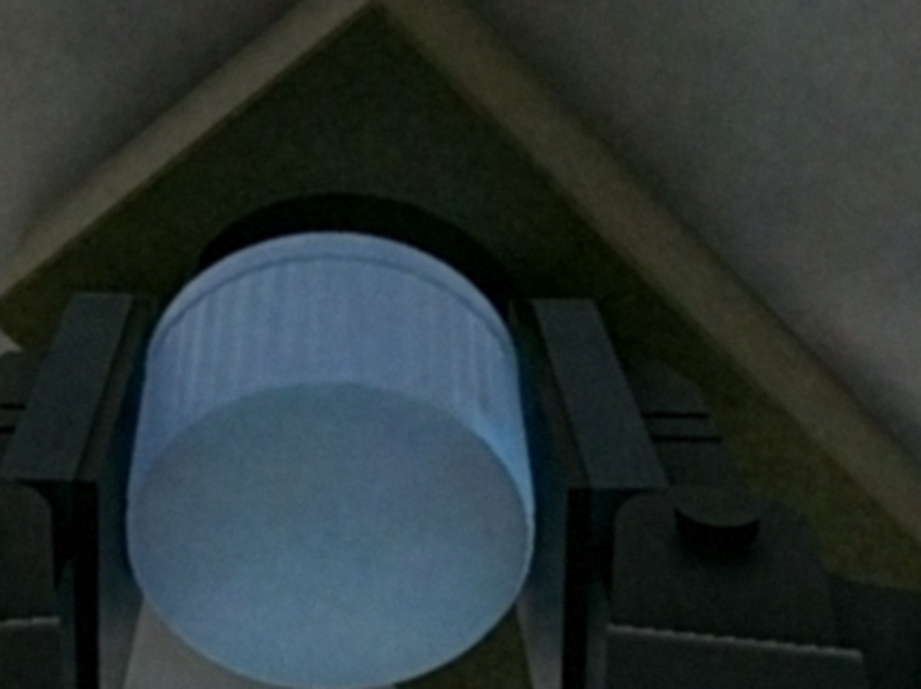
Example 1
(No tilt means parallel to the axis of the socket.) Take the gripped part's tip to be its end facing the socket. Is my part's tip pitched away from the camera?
Yes.
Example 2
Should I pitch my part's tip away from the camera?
No.
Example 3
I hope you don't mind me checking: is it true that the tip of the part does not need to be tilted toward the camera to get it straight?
No
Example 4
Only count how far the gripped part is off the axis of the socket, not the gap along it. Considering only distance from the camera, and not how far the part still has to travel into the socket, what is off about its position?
It is too close to the camera
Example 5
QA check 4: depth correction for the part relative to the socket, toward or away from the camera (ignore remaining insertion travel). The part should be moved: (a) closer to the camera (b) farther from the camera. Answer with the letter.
b
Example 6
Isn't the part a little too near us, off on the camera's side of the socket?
Yes
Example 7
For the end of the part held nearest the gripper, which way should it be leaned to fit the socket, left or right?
left
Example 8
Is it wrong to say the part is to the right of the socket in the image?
Yes
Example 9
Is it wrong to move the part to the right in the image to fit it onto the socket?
No
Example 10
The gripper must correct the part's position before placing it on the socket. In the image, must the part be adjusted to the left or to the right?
To the right
